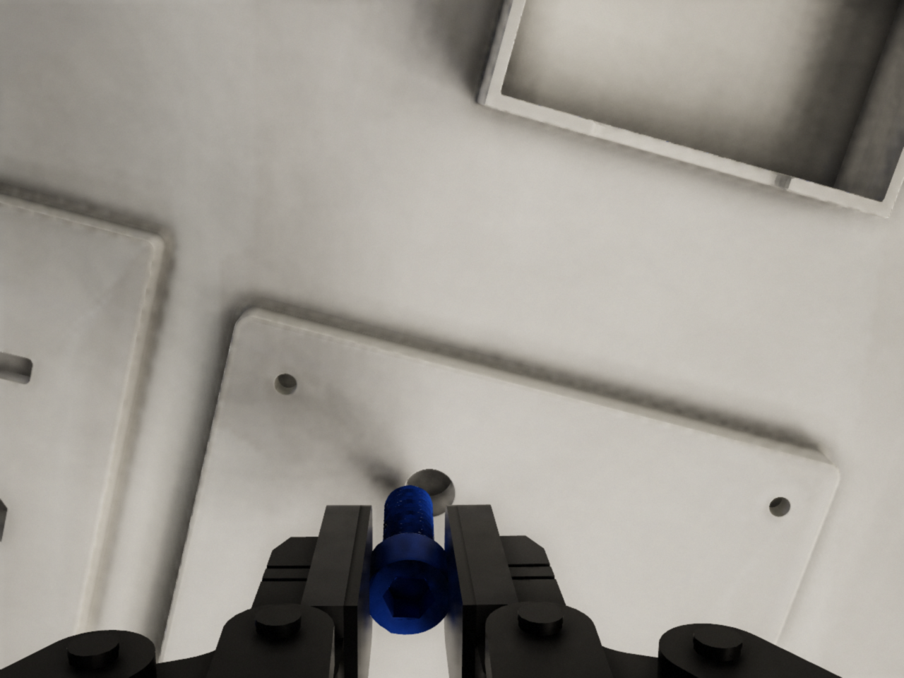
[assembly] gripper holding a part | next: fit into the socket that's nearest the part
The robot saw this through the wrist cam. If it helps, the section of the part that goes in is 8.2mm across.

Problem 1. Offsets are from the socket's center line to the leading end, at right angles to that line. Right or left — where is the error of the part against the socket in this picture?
Left
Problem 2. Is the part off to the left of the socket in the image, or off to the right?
It's off to the left.
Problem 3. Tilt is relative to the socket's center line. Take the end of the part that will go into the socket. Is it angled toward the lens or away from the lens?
Toward the lens
